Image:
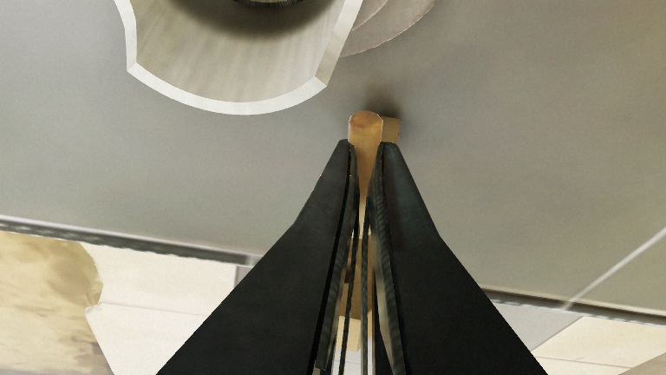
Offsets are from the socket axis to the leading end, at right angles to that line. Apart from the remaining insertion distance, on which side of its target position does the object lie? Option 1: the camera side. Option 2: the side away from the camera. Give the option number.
2

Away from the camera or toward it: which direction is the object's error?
Away from the camera.

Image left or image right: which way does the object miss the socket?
Image right

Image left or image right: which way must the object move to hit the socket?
Image left

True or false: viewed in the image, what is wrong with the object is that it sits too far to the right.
True

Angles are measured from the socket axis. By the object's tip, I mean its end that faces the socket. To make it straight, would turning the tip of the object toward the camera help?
No

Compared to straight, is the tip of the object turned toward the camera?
Yes

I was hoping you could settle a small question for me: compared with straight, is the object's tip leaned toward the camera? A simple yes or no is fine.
Yes
